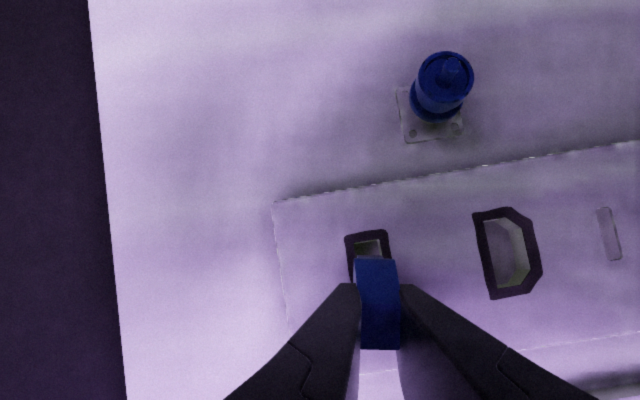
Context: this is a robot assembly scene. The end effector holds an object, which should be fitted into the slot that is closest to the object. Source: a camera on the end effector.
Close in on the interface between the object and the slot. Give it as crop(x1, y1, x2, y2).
crop(260, 200, 420, 360)
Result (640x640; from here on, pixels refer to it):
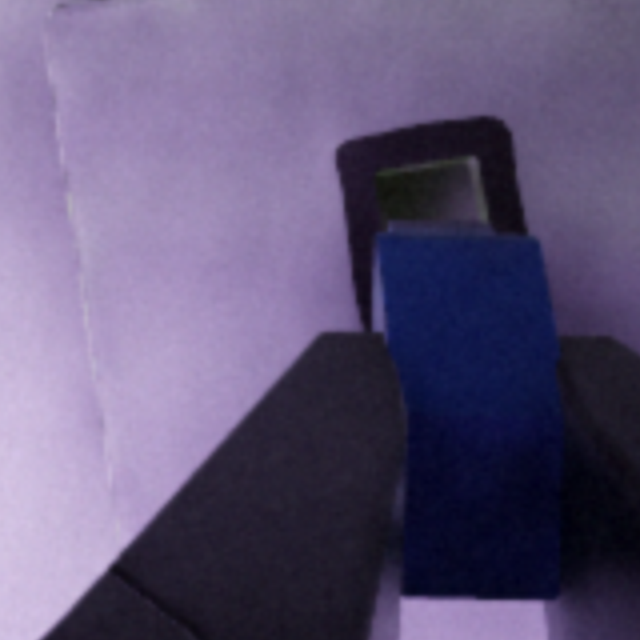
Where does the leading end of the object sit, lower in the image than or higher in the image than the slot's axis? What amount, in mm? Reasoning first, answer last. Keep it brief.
Leading end at [436, 361], slot at [449, 303]
Gap along the axis ≈ 5.3 mm
Pushed straight in, it lands at [433, 357]
Its miss has a component of 53.6 px toward the bottom of the picture
Scale that way ≈ 14.96 px/mm
Offset = 53.6 / 14.96 = 3.6 mm
Final answer: lower, 3.6 mm
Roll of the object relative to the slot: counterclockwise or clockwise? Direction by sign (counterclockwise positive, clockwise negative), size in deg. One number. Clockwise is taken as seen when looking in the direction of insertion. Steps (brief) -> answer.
Across its leading end, its midline runs from [385, 360] to [487, 362]
Matched to the slot, that would run from [386, 369] to [486, 353]
So it's rolled about 11° clockwise
Final answer: -11
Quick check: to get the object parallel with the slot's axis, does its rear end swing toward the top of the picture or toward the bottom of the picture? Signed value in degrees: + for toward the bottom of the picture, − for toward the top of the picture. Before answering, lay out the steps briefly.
Leading end at [436, 361]
20 mm back along its center line: [468, 468]
If it were straight, that would be at [451, 381]
The difference has a component of 87.9 px toward the bottom of the picture
At about 18.74 px/mm, that's 87.9 / 18.74 = 4.7 mm
Its rear end leans asin(4.7 / 20) = 14° that way, so its leading end points toward the top of the picture
Final answer: -14
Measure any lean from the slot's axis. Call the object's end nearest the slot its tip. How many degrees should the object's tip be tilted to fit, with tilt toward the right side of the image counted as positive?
3°
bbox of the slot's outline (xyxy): [371, 152, 530, 456]
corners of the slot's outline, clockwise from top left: [371, 170], [478, 152], [530, 439], [420, 456]
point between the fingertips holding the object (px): [439, 422]
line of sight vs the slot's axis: 3°
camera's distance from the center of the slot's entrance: 13.1 cm
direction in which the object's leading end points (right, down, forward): [0.01, -0.10, 0.99]
